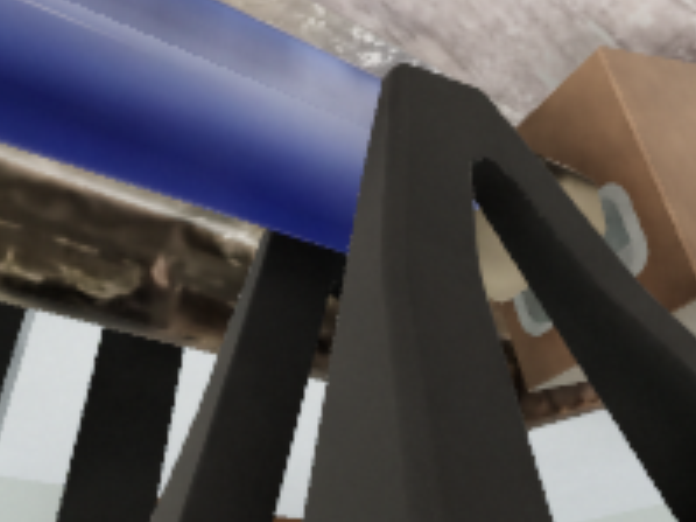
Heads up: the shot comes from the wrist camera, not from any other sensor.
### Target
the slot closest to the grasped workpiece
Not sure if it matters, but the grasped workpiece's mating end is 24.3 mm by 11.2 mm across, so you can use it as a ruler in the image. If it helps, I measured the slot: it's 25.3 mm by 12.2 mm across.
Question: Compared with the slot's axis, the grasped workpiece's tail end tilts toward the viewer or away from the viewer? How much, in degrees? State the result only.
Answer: 0°
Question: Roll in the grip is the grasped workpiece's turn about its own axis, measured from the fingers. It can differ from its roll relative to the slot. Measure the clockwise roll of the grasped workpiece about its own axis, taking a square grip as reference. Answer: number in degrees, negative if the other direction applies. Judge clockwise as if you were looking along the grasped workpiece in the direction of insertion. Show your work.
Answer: Across its leading end, its midline runs from (500, 279) to (606, 204)
Square in the fingers, that would run from (500, 277) to (607, 205)
So it's rolled about 1° anticlockwise
So: -1
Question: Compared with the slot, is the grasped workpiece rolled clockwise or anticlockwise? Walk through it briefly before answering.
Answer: Across its leading end, its midline runs from (500, 279) to (606, 204)
Matched to the slot, that would run from (500, 275) to (607, 208)
So it's rolled about 4° anticlockwise
So: Anticlockwise
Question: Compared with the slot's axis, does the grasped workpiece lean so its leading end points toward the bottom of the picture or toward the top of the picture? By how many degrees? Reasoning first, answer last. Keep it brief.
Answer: Leading end at (550, 243)
50 mm back along its center line: (245, 118)
If it were straight, that would be at (230, 254)
The difference has a component of 136.6 px toward the top of the picture
At about 8.73 px/mm, that's 136.6 / 8.73 = 15.6 mm
Its tail end leans asin(15.6 / 50) = 18° that way, so its leading end points toward the bottom of the picture
So: Down, 18°
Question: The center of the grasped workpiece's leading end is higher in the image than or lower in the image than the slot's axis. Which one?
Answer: Higher
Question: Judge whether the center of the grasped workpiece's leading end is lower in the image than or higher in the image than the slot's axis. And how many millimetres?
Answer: Higher, 3.1 mm
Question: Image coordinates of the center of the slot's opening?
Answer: (570, 263)
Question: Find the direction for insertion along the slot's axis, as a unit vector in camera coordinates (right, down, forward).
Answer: [0.79, -0.01, 0.62]
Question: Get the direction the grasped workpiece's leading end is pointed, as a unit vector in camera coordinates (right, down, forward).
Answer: [0.77, 0.30, 0.57]
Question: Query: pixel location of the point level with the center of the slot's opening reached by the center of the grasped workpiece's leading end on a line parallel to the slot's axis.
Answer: (572, 242)
